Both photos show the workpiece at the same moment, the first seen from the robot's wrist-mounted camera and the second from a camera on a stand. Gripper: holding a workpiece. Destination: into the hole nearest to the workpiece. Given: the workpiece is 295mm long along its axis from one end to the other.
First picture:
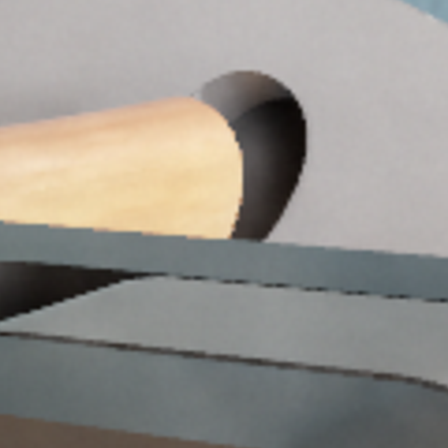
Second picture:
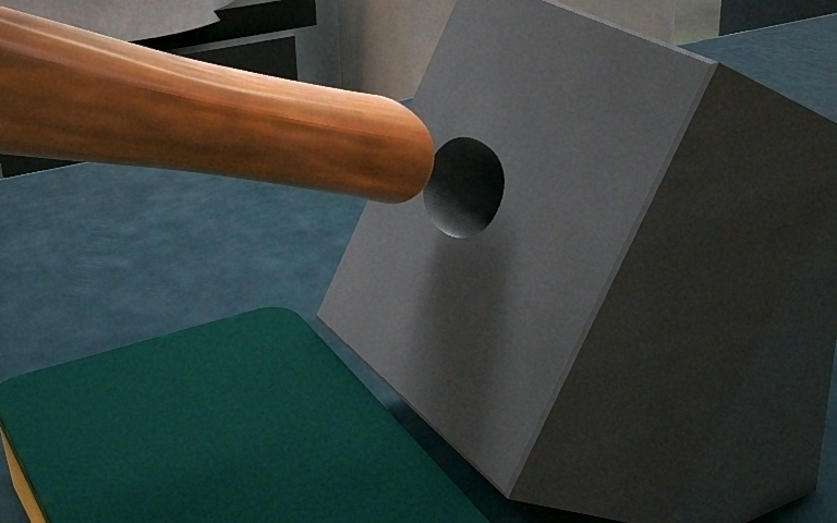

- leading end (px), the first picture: (169,201)
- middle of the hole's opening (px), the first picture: (223,169)
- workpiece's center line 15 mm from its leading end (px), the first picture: (113,214)
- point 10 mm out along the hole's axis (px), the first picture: (206,161)
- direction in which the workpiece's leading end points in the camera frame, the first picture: [0.51, 0.04, 0.86]
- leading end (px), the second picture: (387,150)
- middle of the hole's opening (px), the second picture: (461,186)
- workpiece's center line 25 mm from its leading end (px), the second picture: (298,135)
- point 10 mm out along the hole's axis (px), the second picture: (426,173)
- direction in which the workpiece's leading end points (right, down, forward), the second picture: [0.64, 0.05, 0.76]
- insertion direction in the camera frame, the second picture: [0.77, 0.25, 0.58]
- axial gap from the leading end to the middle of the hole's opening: 26 mm
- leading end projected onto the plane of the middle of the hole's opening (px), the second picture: (482,185)
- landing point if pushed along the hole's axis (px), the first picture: (217,219)
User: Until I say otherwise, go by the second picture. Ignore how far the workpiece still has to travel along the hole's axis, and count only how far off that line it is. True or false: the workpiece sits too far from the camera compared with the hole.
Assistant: False
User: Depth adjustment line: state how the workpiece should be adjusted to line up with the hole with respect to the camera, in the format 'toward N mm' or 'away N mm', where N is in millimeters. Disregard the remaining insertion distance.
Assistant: away 7 mm
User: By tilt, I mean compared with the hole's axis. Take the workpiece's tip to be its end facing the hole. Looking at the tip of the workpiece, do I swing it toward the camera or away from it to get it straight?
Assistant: Toward
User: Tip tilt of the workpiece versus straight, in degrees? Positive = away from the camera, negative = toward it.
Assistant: +15.5°
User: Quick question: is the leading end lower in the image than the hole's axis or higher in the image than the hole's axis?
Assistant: higher
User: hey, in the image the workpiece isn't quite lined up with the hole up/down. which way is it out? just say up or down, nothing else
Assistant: up
